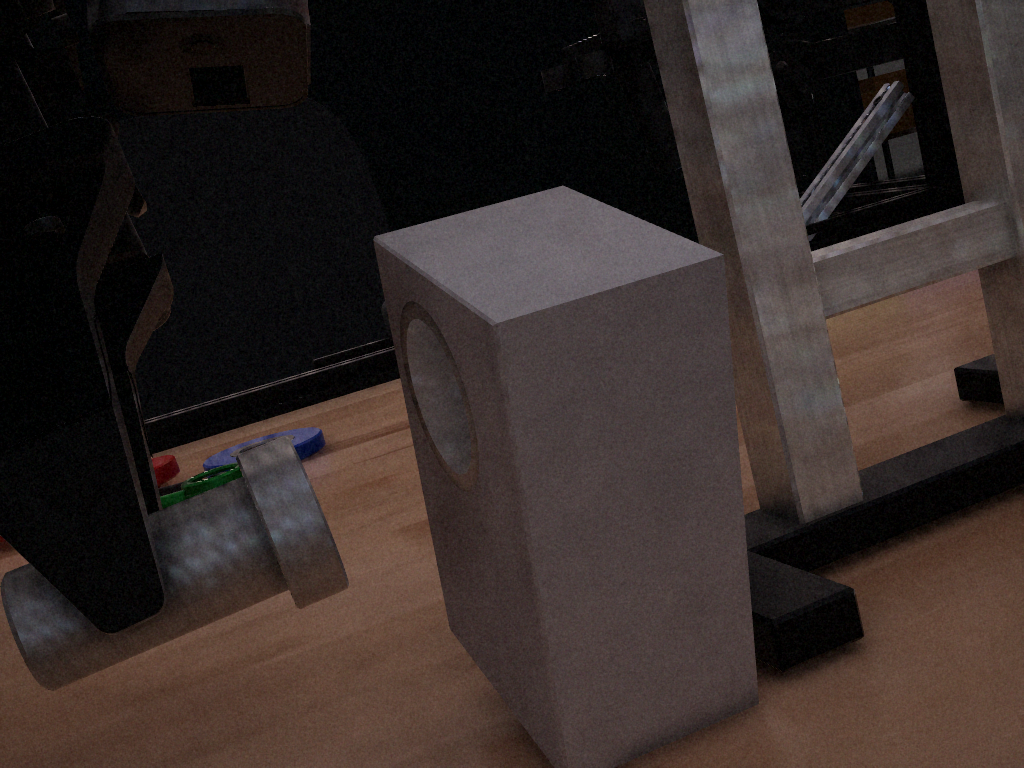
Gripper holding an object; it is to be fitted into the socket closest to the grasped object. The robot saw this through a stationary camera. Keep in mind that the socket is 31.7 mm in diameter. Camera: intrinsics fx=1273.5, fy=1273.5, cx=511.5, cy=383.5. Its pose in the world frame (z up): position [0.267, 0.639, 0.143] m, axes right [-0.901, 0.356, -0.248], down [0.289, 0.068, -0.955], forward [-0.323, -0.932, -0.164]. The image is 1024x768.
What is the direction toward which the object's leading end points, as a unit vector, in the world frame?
[-0.99, 0.09, 0.09]

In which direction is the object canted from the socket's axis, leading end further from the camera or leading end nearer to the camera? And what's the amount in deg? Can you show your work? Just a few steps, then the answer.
If it were straight, the object would be seen about 81° from end-on
It's seen about 87° from end-on
Its tail end leans 87 - 81 = 6° further from the camera, so its leading end points nearer to the camera
Answer: Nearer, 6 degrees

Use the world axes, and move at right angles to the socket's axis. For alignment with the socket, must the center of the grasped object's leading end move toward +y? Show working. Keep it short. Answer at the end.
Move toward the bottom of the picture ≈ -13.4 mm, along [0.00, 0.19, -0.98]
Move further from the camera ≈ 8.3 mm, along [0.00, -0.98, -0.19]
y: -13.4 × 0.19 + 8.3 × -0.98 = -10.7 mm
Answer: No

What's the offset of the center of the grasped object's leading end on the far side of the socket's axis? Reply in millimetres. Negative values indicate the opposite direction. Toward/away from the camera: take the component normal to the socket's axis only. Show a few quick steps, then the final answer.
Leading end at (318, 511), socket at (437, 397)
Gap along the axis ≈ 30.3 mm
Pushed straight in, it lands at (470, 459)
Its miss has a component of 11.6 px nearer to the camera
Scale that way ≈ 1.41 px/mm
Offset = 11.6 / 1.41 = 8.2 mm
Answer: -8.2

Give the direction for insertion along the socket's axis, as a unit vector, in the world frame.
[-1.00, 0.00, 0.00]

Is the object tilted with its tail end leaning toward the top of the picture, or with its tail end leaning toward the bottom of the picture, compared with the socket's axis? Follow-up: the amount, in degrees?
Down, 4 degrees

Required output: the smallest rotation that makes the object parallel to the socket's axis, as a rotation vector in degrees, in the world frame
[0, -5, 5]
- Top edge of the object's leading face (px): (287, 434)
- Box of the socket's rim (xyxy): [406, 319, 471, 474]
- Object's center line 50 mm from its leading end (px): (47, 624)
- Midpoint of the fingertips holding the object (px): (144, 628)
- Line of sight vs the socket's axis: 75 degrees
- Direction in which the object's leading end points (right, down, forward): [0.90, -0.37, 0.22]
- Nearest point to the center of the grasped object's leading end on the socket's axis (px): (289, 444)
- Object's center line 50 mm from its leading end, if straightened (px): (37, 606)
